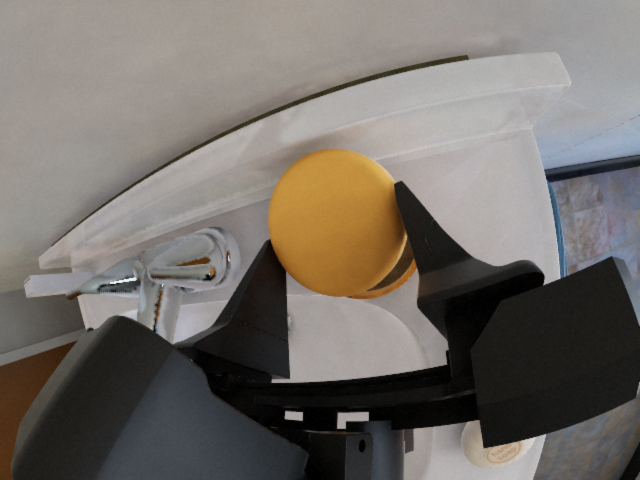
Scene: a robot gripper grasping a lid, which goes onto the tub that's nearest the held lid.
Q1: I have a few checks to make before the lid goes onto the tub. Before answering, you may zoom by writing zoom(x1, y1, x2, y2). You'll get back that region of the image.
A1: zoom(150, 40, 420, 310)
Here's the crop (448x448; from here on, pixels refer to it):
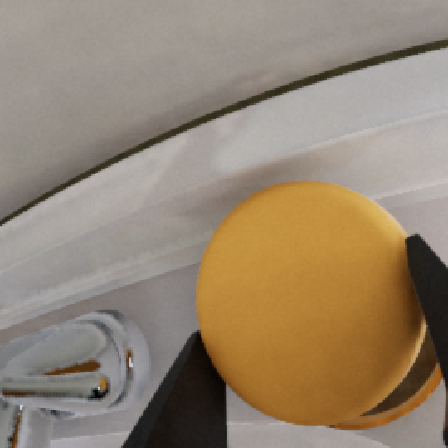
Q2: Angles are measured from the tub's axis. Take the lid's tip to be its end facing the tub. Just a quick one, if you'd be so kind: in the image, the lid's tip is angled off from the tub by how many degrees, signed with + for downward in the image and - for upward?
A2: -4°
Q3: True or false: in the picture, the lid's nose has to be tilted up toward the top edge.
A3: False
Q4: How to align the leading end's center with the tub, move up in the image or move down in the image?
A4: down
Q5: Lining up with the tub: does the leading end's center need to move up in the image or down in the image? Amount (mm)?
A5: down, 8 mm
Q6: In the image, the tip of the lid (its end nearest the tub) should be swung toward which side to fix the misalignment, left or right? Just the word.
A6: left
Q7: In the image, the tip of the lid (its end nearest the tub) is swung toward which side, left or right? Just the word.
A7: right
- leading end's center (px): (310, 302)
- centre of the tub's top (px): (346, 327)
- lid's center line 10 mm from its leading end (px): (296, 305)
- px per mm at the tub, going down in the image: 3.2
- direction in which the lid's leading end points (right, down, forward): [0.46, -0.14, 0.88]
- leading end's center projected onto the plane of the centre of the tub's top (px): (315, 302)
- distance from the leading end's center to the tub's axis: 13 mm
